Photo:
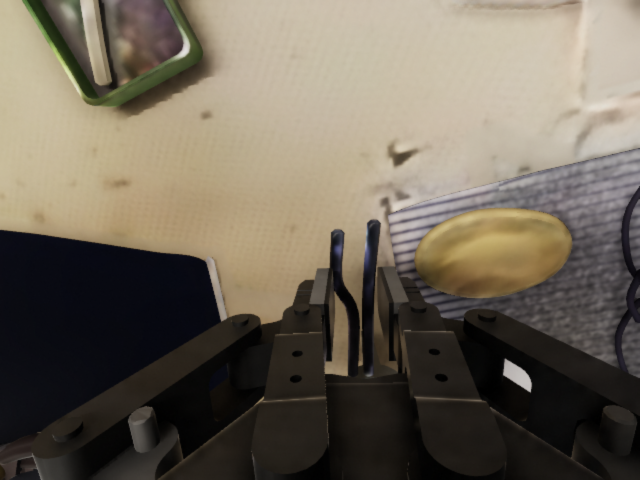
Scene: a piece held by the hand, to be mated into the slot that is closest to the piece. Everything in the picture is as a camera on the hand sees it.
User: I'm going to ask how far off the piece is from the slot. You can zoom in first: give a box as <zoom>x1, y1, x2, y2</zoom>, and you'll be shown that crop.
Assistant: <zoom>290, 280, 410, 400</zoom>
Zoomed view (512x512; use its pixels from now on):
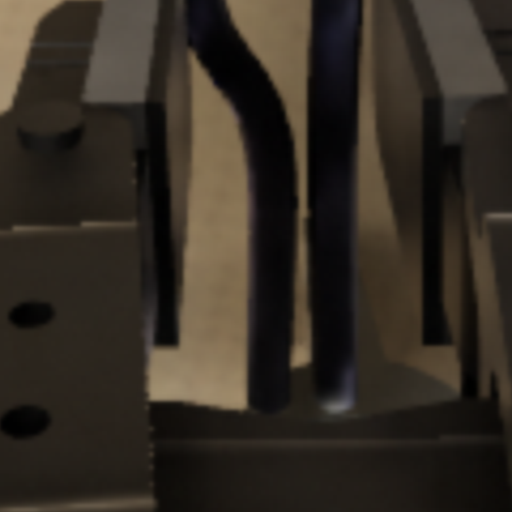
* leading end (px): (301, 410)
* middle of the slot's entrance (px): (362, 434)
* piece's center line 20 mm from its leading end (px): (305, 247)
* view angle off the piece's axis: 53°
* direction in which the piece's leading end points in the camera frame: [0.01, 0.96, 0.29]
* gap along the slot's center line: 2 mm
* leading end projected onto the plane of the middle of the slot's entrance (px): (301, 422)
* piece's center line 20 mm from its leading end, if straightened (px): (299, 248)
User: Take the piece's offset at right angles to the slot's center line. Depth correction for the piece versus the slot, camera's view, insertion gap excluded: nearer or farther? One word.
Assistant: nearer
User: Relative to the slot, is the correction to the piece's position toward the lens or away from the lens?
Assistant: Toward the lens
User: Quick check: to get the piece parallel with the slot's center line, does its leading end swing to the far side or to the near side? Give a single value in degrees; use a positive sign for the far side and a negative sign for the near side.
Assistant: 1
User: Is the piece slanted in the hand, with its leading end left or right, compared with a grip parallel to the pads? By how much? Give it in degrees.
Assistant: 2° left
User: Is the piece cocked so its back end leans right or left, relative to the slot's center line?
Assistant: right
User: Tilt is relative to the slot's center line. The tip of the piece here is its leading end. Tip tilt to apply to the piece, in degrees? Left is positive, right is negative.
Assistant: -2°
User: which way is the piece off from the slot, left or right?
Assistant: left
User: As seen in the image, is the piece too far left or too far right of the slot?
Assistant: Too far left
